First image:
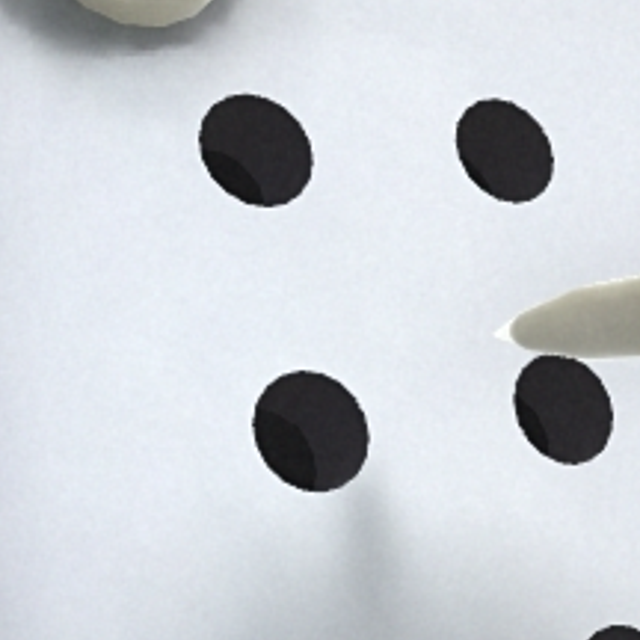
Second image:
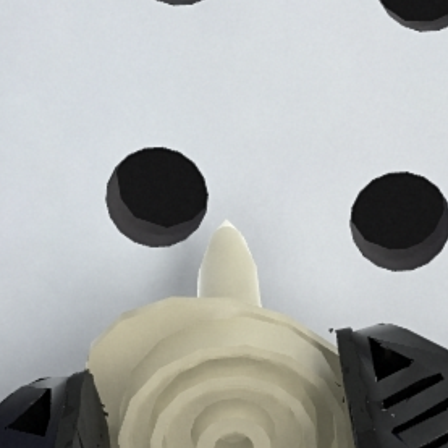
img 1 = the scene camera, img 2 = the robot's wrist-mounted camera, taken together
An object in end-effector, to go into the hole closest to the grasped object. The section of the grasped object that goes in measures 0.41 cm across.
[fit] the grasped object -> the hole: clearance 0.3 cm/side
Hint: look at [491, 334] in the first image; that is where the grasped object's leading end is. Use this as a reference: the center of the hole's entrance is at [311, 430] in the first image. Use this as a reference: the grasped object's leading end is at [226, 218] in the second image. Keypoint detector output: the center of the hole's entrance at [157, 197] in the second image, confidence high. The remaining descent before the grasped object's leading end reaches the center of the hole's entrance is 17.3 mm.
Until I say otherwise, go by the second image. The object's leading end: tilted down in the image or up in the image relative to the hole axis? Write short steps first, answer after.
Leading end at [226, 218]
30 mm back along its center line: [231, 388]
If it were straight, that would be at [208, 291]
The difference has a component of 101.0 px down in the image
At about 12.71 px/mm, that's 101.0 / 12.71 = 7.9 mm
Its rear end leans asin(7.9 / 30) = 15° that way, so its leading end points up in the image
Answer: Up
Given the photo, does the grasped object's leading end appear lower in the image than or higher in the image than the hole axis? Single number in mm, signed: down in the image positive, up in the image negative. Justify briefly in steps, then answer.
Leading end at [226, 218], hole at [157, 197]
Gap along the axis ≈ 17.3 mm
Pushed straight in, it lands at [233, 186]
Its miss has a component of 10.1 px up in the image
Scale that way ≈ 9.86 px/mm
Offset = 10.1 / 9.86 = 1.0 mm
Answer: -1.0
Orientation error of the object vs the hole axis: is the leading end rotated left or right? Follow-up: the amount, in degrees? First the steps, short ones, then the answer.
Leading end at [226, 218]
30 mm back along its center line: [231, 388]
If it were straight, that would be at [208, 291]
The difference has a component of 21.4 px right
At about 13.07 px/mm, that's 21.4 / 13.07 = 1.6 mm
Its rear end leans asin(1.6 / 30) = 3° that way, so its leading end points left
Answer: Left, 3°
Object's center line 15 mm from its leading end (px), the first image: [628, 318]
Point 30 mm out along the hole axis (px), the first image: [495, 304]
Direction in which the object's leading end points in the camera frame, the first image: [-0.53, 0.00, 0.85]
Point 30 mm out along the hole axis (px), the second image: [128, 258]
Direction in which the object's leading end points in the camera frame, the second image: [-0.09, -0.40, 0.91]
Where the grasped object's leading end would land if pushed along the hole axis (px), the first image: [389, 402]
